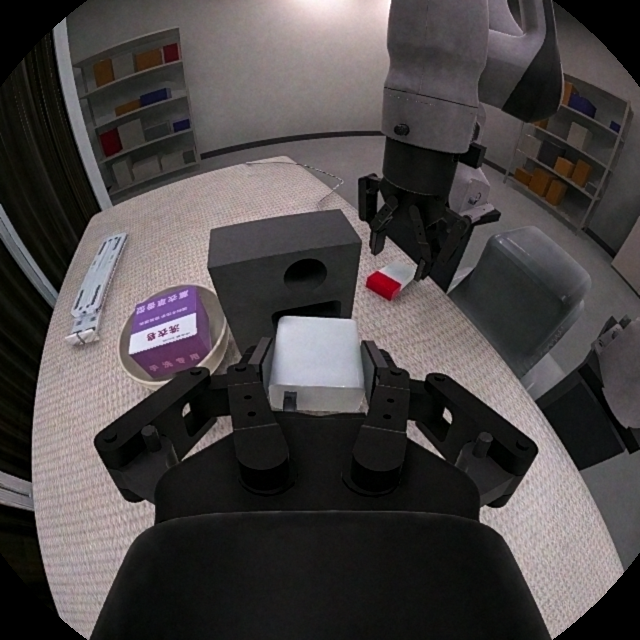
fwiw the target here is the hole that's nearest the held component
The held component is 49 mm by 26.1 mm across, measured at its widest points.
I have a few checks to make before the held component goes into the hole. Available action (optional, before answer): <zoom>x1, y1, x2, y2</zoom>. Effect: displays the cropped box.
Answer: <zoom>190, 210, 420, 440</zoom>
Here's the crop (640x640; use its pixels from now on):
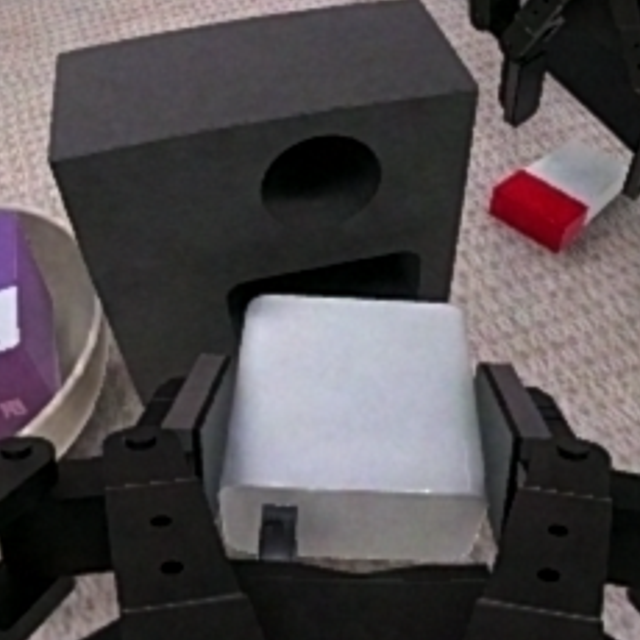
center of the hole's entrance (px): [326, 301]
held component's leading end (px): [354, 339]
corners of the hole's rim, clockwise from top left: [223, 285], [423, 247], [416, 314], [236, 351]
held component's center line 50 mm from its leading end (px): [351, 531]
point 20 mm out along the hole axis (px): [345, 363]
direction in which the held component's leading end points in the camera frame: [0.01, -0.69, 0.73]
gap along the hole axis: 21.0 mm
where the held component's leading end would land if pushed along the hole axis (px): [333, 272]

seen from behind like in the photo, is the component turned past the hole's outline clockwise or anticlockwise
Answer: clockwise

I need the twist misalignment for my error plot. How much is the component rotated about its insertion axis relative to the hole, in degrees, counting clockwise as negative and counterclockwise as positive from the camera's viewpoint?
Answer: -4°

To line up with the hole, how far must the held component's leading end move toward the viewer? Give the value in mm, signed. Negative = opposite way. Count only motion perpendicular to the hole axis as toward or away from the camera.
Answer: -9.9

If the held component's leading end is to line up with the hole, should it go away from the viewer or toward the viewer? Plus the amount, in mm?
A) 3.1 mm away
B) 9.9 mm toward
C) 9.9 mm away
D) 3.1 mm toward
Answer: C

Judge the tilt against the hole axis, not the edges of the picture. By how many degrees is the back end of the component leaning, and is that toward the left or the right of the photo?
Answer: 14°, toward the left.

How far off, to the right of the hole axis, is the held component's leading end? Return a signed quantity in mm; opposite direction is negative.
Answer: 3.8

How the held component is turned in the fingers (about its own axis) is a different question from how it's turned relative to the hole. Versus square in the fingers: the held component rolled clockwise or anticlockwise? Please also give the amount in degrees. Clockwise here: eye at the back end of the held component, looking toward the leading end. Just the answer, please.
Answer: clockwise, 2°

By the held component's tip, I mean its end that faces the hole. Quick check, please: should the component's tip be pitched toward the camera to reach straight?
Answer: Yes

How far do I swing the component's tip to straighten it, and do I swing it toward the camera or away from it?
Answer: 11°, toward the camera
